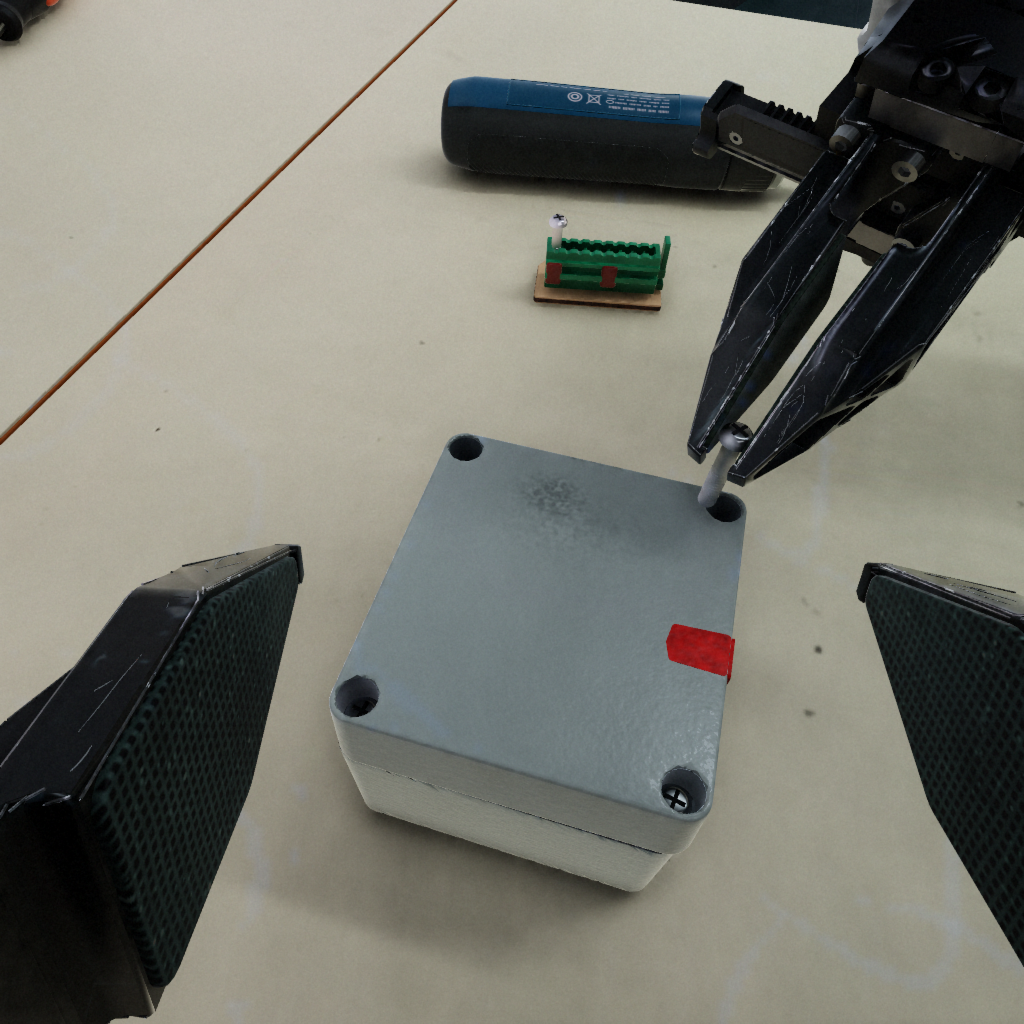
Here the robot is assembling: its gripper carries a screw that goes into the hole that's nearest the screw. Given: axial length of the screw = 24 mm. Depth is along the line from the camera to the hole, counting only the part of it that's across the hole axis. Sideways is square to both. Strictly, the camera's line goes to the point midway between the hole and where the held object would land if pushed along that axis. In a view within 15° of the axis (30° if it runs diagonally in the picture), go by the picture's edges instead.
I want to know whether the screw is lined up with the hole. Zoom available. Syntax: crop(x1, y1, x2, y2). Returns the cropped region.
crop(630, 410, 790, 570)
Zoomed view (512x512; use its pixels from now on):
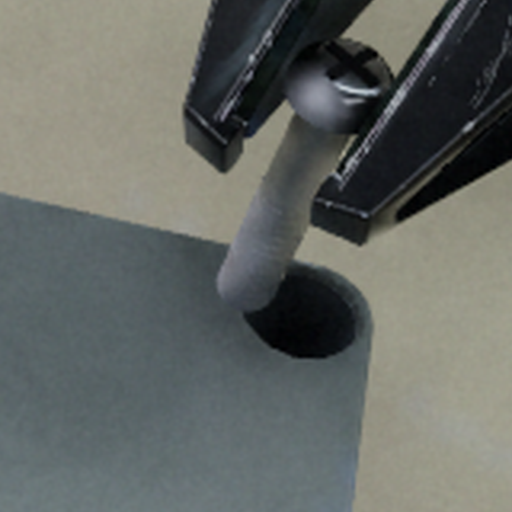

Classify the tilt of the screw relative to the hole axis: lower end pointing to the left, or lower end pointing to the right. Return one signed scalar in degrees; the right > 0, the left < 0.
-4

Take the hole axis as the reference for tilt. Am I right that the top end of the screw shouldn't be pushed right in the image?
Yes

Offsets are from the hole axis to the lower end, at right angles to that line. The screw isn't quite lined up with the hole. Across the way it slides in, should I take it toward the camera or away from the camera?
away

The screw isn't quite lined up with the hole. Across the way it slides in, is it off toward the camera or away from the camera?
toward

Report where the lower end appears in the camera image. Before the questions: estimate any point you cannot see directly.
(241, 294)

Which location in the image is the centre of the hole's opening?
(301, 311)

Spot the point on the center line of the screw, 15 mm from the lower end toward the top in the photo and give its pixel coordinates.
(307, 156)

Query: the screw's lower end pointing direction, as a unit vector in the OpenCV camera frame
[-0.09, 0.61, 0.79]

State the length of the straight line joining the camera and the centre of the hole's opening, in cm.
18.4 cm

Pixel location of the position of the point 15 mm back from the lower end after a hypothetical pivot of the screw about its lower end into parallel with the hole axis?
(292, 154)

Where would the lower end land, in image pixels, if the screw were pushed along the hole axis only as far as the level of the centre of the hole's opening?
(233, 315)
